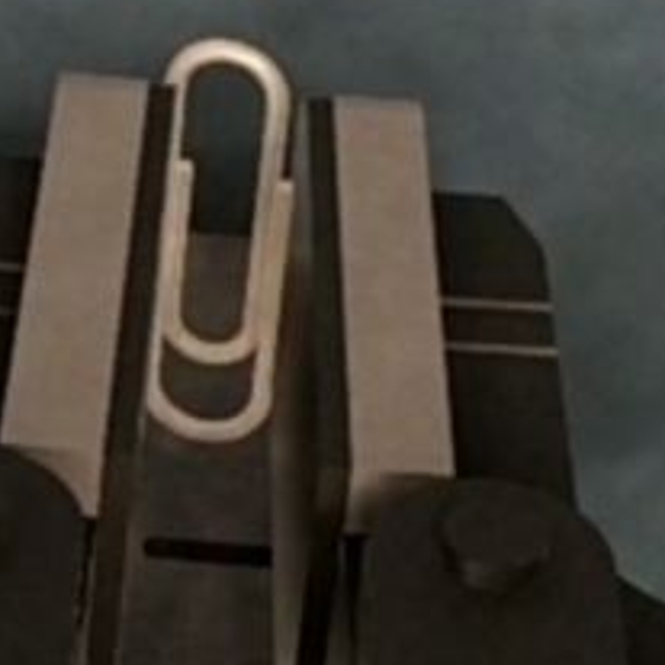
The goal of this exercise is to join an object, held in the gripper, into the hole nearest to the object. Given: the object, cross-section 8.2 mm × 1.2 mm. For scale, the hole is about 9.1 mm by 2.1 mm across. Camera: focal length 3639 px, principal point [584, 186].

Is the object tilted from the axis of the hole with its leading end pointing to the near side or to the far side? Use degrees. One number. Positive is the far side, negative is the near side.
1

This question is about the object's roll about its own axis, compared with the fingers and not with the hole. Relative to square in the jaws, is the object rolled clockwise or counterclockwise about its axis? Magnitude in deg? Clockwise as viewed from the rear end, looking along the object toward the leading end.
Clockwise, 12°

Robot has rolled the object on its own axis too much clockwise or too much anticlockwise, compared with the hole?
clockwise

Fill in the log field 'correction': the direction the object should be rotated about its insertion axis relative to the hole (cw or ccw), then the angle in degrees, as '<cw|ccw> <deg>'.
ccw 10

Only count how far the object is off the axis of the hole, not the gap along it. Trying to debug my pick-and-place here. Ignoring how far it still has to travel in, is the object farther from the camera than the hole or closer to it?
Farther

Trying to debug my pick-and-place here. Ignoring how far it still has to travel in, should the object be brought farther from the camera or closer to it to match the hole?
Closer

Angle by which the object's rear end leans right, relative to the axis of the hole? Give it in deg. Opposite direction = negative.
0

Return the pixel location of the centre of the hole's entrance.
[216, 553]

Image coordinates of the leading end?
[199, 437]

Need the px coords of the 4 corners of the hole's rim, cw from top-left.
[143, 535], [292, 548], [290, 570], [140, 557]

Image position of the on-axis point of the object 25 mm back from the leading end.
[235, 96]

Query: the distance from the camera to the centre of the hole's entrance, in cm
22.4 cm

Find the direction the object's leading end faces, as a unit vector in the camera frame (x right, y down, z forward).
[-0.14, 0.82, 0.55]

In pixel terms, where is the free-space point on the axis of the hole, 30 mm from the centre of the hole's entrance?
[258, 142]

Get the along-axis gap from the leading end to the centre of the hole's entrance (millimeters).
5.4 mm

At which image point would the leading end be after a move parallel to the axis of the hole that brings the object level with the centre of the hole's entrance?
[193, 505]

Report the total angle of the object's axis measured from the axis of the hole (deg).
1°

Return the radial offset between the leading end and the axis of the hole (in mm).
4.7 mm
